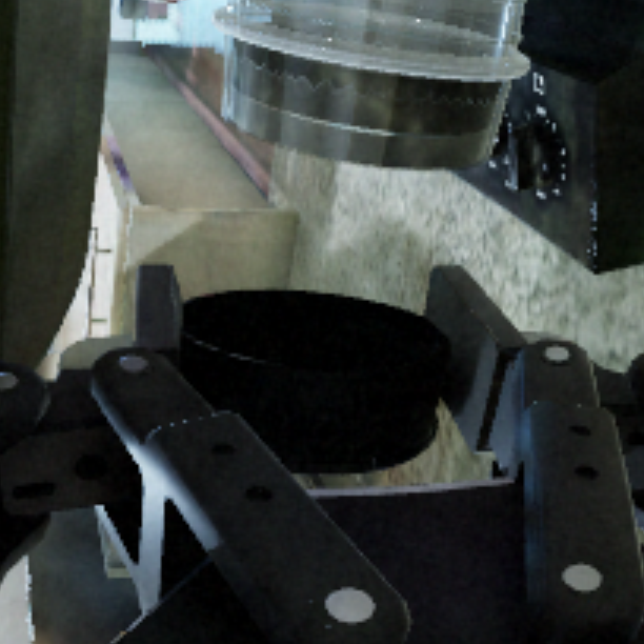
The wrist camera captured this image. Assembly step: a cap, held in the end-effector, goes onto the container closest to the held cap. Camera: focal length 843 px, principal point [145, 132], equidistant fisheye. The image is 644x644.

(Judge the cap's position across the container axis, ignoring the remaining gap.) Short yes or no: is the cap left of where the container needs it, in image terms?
Yes
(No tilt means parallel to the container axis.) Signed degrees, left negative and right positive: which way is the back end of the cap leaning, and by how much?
+3.8°
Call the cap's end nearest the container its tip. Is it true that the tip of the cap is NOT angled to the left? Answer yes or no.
no
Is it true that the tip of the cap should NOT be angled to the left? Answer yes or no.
yes
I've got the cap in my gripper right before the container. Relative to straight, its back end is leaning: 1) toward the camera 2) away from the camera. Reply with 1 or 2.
1
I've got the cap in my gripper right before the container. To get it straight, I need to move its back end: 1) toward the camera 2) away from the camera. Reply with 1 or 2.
2
